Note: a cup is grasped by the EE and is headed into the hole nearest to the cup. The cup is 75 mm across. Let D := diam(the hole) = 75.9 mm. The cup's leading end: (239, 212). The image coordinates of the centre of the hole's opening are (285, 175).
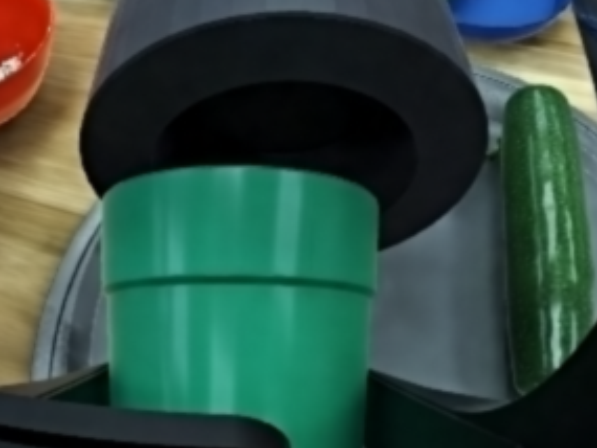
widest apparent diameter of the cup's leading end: 276 px
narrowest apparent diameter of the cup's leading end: 82 px
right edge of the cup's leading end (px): (376, 210)
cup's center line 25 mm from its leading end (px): (238, 302)
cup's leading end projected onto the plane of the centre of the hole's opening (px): (240, 177)
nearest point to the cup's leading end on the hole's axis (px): (286, 210)
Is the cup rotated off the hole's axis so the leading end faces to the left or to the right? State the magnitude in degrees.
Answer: 0 degrees
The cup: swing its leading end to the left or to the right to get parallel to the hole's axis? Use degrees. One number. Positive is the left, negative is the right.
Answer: 0
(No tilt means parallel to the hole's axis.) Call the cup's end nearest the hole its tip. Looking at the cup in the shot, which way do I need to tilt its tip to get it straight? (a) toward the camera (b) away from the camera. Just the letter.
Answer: b
